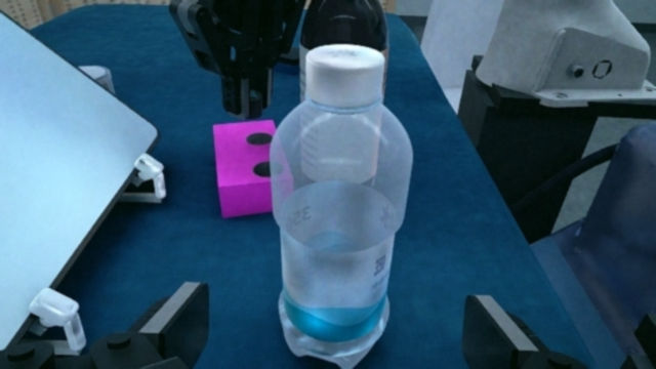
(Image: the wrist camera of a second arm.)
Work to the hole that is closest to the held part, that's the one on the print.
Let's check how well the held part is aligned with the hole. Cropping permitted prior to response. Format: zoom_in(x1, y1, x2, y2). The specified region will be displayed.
zoom_in(200, 90, 310, 200)
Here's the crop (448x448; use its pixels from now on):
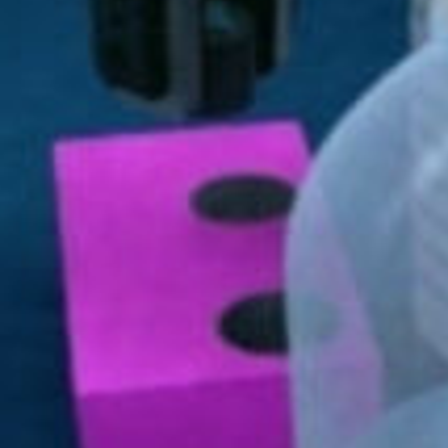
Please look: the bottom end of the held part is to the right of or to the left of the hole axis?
Left
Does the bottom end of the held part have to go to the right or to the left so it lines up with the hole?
Right
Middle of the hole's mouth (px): [244, 198]
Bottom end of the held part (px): [203, 95]
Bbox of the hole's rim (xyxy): [192, 174, 296, 222]
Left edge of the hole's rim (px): [191, 201]
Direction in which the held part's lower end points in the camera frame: [-0.09, 0.81, 0.58]
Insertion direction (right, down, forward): [-0.02, 0.83, 0.56]
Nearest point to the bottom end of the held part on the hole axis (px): [237, 99]
